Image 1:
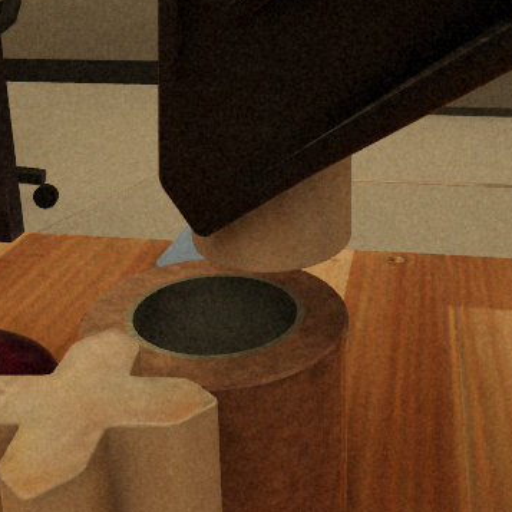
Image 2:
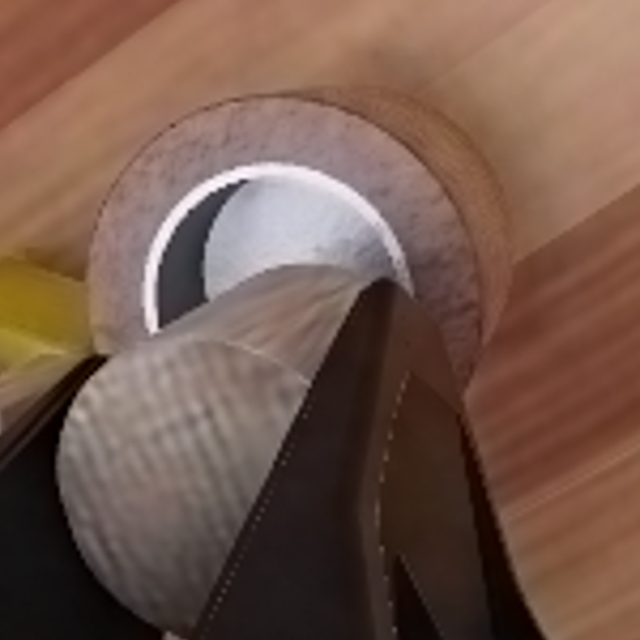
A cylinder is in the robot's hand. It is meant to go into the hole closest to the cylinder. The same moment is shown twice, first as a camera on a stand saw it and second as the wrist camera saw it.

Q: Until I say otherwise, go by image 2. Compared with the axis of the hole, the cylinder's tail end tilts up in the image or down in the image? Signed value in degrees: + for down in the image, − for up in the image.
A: 2
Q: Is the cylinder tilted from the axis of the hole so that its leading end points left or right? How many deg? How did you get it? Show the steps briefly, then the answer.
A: Leading end at (317, 394)
30 mm back along its center line: (206, 500)
If it were straight, that would be at (227, 491)
The difference has a component of 21.9 px left
At about 11.76 px/mm, that's 21.9 / 11.76 = 1.9 mm
Its tail end leans asin(1.9 / 30) = 4° that way, so its leading end points right
Answer: 4 deg right
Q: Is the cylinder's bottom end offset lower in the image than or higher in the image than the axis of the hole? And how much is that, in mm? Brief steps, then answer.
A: Leading end at (317, 394), hole at (274, 303)
Gap along the axis ≈ 14.1 mm
Pushed straight in, it lands at (346, 361)
Its miss has a component of 52.5 px down in the image
Scale that way ≈ 8.45 px/mm
Offset = 52.5 / 8.45 = 6.2 mm
Answer: 6.2 mm lower
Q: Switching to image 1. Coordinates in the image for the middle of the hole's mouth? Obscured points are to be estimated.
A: (215, 311)
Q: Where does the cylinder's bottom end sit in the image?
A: (271, 234)
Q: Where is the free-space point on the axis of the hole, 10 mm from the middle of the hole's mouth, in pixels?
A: (213, 261)
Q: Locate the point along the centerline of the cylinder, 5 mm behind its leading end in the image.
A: (270, 209)
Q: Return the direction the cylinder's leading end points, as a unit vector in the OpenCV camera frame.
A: [0.03, 0.93, 0.36]
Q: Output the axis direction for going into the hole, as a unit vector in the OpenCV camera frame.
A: [0.01, 0.95, 0.30]
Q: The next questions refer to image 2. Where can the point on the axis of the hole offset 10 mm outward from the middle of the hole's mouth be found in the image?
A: (249, 322)
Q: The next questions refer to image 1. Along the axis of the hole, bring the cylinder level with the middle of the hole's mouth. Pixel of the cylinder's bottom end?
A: (273, 306)
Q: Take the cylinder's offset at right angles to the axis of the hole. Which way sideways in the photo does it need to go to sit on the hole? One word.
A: left
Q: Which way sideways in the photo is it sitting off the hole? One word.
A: right
